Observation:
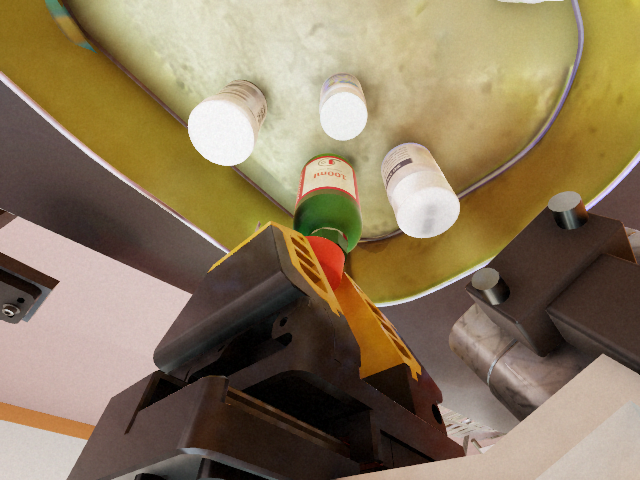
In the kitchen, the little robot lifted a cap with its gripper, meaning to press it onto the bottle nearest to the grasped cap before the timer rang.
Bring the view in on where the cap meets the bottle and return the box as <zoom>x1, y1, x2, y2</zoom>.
<zoom>280, 190, 380, 290</zoom>
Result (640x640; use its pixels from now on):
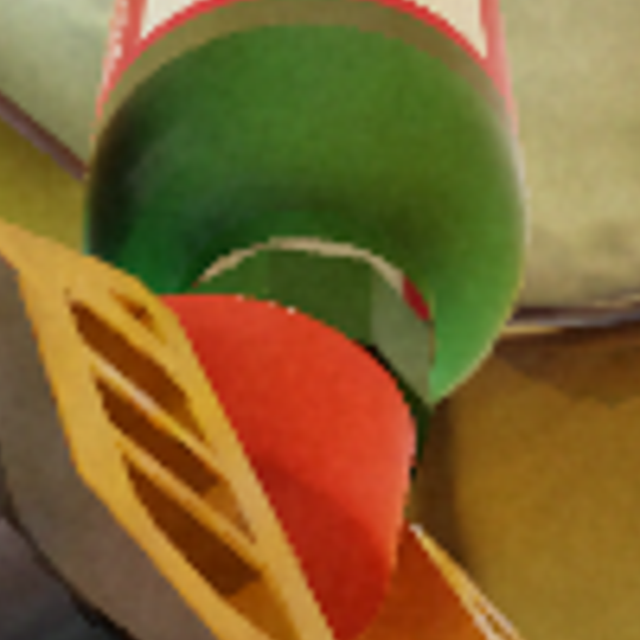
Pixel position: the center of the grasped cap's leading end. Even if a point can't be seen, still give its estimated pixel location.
[237, 416]
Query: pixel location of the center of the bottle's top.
[294, 434]
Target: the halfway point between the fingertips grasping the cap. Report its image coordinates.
[218, 450]
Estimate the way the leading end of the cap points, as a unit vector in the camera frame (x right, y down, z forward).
[0.19, -0.71, 0.68]
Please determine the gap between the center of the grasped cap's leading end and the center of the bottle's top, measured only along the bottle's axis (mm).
4.8
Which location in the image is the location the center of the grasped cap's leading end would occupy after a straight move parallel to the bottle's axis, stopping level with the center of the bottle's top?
[239, 375]
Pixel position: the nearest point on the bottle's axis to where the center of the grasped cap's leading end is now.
[294, 475]
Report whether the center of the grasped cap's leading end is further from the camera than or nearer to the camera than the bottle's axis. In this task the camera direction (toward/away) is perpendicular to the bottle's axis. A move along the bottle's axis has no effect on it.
Nearer
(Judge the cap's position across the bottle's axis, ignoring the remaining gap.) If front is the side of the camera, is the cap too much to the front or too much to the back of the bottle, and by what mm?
Too much to the front, 6.0 mm.
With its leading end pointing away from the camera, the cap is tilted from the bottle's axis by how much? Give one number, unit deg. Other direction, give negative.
-8
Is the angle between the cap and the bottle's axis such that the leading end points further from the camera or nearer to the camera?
Nearer
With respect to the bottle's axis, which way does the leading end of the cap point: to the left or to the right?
Right
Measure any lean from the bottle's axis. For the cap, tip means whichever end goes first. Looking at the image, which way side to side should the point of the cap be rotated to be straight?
Left
